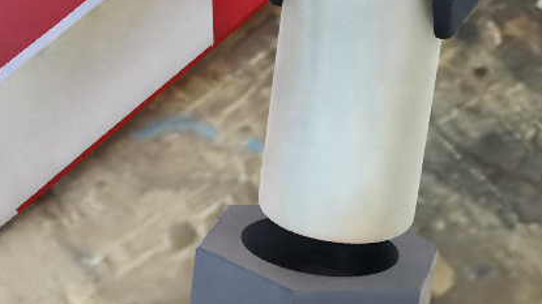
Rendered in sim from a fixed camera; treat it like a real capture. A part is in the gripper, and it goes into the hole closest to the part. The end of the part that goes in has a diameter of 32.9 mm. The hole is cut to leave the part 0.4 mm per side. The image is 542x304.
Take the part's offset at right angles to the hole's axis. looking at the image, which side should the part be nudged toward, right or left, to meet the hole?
left
